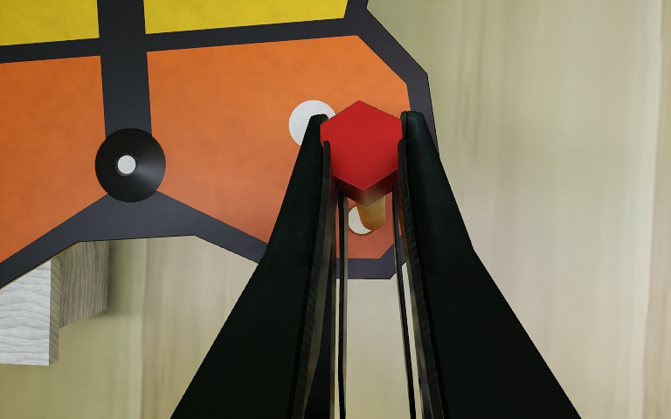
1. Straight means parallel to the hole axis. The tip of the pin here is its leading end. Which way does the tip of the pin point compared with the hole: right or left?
Right
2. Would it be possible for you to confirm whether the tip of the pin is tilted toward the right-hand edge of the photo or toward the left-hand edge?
It is tilted toward the right-hand edge.
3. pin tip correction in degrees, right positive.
-1.6
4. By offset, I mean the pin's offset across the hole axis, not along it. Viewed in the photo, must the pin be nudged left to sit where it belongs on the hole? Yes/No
Yes
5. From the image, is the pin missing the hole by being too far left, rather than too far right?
No
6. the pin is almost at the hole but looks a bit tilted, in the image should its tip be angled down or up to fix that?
its tip should be angled up.
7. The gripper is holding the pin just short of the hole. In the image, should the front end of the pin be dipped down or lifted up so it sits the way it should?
up
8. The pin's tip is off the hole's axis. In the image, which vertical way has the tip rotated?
Down
